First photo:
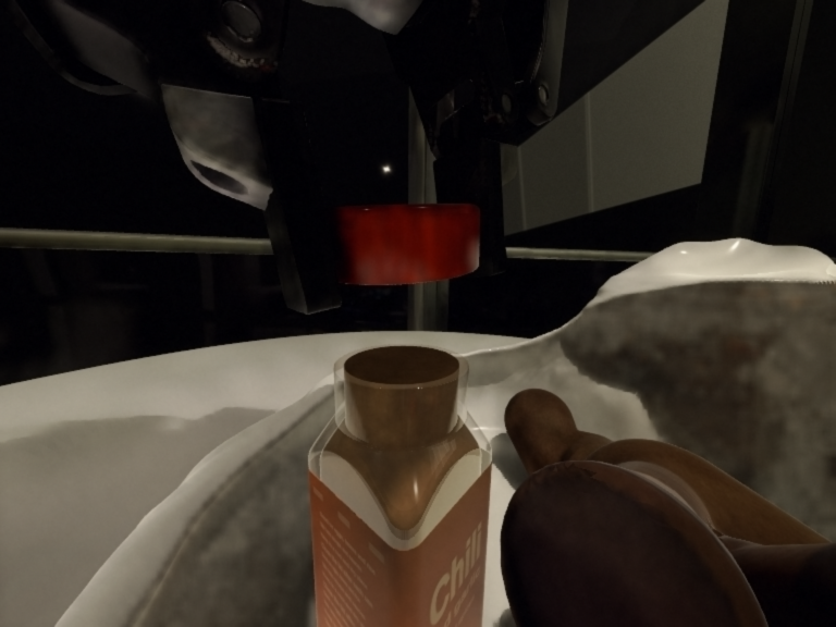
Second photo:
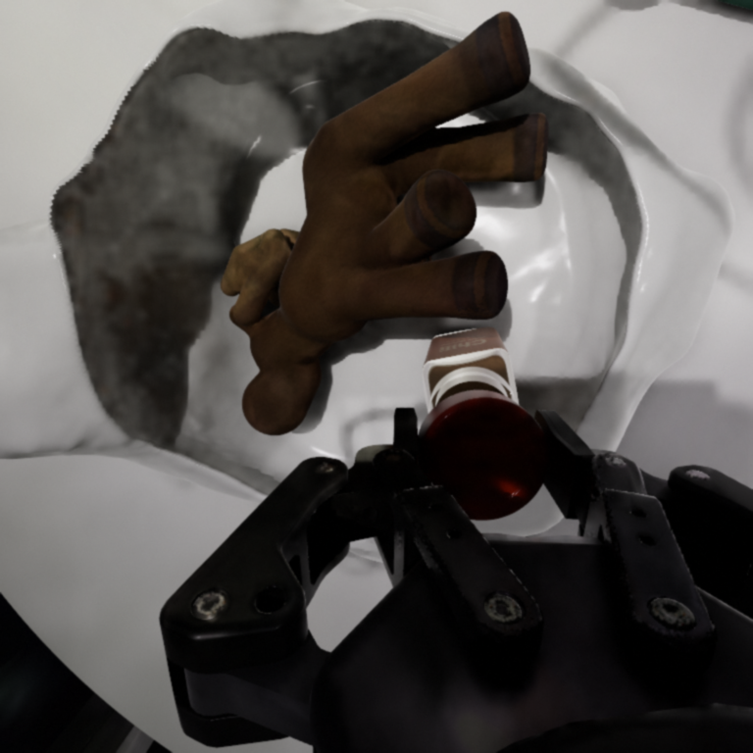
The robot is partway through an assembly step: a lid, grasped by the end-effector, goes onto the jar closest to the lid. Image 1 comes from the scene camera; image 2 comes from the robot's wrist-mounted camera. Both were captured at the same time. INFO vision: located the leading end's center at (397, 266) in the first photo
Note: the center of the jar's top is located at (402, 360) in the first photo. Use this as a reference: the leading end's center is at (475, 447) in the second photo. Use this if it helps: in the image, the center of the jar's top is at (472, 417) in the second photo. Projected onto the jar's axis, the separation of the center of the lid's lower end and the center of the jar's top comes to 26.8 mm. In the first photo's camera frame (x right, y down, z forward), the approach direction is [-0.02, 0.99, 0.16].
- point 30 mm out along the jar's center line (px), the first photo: (403, 254)
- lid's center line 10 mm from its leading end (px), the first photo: (395, 228)
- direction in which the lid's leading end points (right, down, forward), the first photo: [0.03, 0.94, 0.34]
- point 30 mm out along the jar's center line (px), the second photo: (475, 446)
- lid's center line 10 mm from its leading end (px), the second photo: (481, 456)
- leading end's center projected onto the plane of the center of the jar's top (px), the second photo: (473, 422)
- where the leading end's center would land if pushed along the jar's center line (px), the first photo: (397, 359)
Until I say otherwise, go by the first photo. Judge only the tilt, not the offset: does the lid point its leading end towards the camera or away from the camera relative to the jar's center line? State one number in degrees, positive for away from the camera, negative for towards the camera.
10
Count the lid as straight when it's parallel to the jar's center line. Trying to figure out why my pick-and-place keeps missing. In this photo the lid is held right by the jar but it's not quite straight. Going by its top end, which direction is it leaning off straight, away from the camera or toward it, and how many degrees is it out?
Toward the camera, 10°
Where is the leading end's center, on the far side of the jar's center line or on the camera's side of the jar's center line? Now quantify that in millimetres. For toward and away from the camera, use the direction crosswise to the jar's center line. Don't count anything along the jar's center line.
1.3 mm to the far side
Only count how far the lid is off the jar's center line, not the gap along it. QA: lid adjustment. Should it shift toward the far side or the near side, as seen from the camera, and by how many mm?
Near side, 1.3 mm
